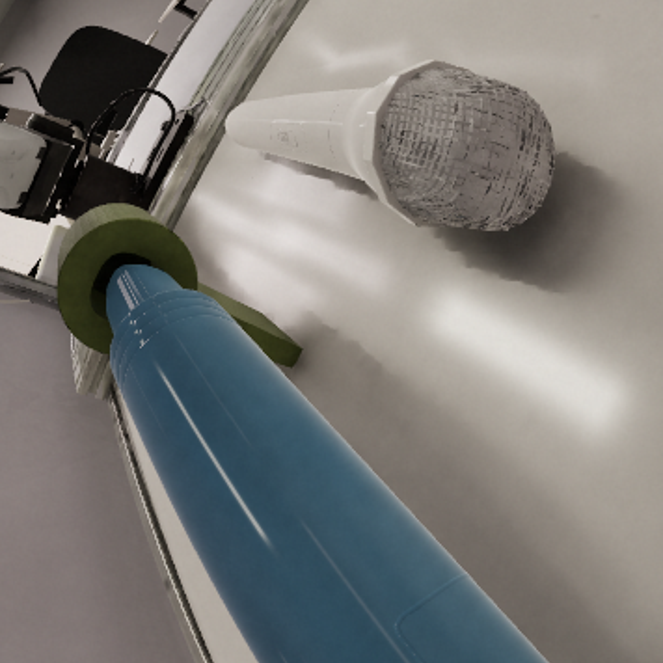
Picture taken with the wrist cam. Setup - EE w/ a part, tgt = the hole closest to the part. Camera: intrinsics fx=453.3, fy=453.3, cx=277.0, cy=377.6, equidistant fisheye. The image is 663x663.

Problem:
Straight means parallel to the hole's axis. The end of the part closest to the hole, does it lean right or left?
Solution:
It leans left.
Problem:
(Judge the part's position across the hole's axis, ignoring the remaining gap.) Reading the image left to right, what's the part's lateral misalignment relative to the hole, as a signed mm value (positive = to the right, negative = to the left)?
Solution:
+2 mm
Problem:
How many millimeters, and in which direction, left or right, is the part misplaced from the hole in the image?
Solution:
2 mm, right
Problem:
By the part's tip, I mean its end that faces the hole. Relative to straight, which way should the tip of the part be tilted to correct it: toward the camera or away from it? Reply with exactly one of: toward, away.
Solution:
away
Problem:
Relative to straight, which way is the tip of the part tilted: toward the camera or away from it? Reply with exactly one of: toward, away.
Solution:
toward
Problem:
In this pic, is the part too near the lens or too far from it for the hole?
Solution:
Too near
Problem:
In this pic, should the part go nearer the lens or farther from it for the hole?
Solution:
Farther
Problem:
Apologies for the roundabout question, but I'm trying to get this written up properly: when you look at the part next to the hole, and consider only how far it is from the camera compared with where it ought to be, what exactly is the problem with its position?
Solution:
It's too close to the camera
